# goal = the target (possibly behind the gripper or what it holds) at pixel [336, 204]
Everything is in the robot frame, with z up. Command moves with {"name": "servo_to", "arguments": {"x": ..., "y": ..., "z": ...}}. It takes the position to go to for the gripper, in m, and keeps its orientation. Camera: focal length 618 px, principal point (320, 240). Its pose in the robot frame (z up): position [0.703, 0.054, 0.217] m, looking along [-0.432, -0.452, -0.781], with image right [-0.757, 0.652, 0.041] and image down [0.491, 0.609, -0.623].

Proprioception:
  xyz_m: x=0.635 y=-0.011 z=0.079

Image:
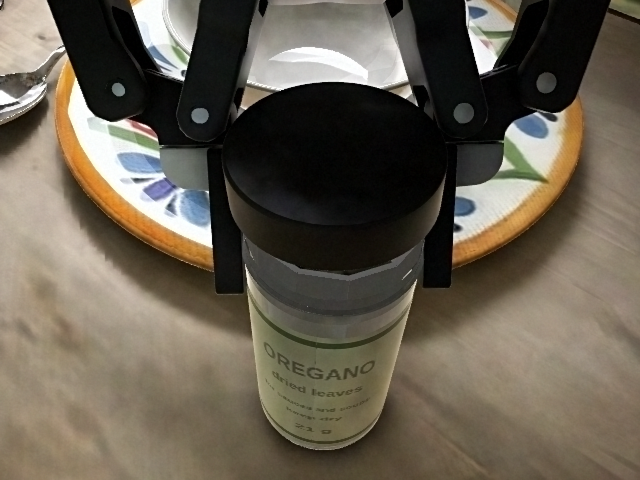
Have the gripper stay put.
{"name": "servo_to", "arguments": {"x": 0.635, "y": -0.011, "z": 0.079}}
